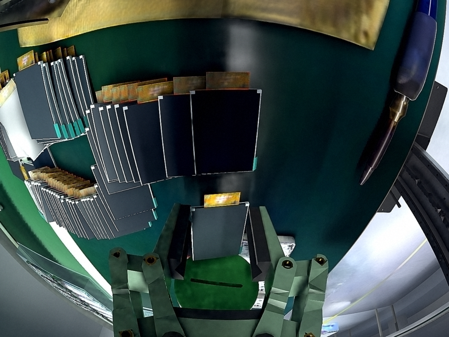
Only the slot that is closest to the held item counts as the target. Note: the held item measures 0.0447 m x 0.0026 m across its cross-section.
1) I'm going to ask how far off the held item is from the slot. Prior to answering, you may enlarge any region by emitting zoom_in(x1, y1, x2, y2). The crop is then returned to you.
zoom_in(160, 170, 290, 300)
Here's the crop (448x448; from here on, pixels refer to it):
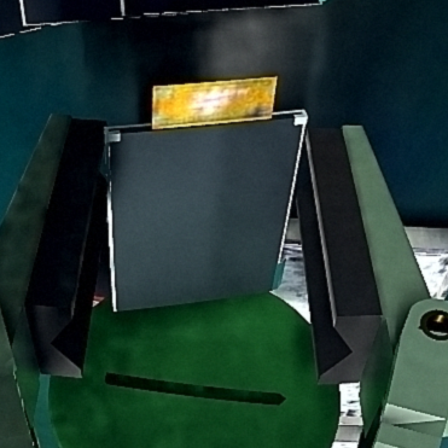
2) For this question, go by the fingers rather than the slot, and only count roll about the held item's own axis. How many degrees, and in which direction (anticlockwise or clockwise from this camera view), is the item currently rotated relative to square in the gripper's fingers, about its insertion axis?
13°, anticlockwise
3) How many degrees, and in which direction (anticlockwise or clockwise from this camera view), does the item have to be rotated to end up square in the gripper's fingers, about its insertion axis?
13°, clockwise
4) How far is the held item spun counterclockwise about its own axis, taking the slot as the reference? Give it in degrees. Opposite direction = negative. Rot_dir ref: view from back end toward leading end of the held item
19
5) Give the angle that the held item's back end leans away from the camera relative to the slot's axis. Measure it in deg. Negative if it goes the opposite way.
7
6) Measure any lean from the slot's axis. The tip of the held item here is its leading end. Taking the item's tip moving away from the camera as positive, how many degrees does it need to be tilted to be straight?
7°
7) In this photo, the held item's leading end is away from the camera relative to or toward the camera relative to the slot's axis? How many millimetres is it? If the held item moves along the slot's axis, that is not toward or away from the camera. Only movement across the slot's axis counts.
Away, 23.6 mm
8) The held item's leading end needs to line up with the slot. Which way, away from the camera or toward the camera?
Toward
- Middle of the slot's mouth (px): (195, 390)
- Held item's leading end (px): (198, 300)
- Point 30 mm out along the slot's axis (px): (197, 338)
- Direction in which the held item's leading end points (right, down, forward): [-0.06, 0.87, 0.48]
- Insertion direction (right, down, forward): [-0.05, 0.81, 0.58]
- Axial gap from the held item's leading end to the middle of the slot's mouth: 6.3 mm
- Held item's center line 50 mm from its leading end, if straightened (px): (204, 180)
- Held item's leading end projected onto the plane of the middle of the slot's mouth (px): (198, 311)
